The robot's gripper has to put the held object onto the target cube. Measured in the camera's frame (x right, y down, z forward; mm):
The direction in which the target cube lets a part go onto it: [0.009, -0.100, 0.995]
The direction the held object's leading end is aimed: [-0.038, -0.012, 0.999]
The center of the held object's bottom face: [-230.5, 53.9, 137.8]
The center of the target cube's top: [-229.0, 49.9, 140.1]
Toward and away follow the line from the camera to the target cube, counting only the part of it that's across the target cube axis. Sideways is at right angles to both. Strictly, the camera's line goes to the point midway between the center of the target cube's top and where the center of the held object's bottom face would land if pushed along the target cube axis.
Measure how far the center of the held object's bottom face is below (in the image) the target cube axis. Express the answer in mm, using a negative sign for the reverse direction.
3.2

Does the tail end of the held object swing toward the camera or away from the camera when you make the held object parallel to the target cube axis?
Away

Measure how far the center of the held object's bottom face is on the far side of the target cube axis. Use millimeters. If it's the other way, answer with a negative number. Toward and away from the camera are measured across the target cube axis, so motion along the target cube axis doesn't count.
2.4

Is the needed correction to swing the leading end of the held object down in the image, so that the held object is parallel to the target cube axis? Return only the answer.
No
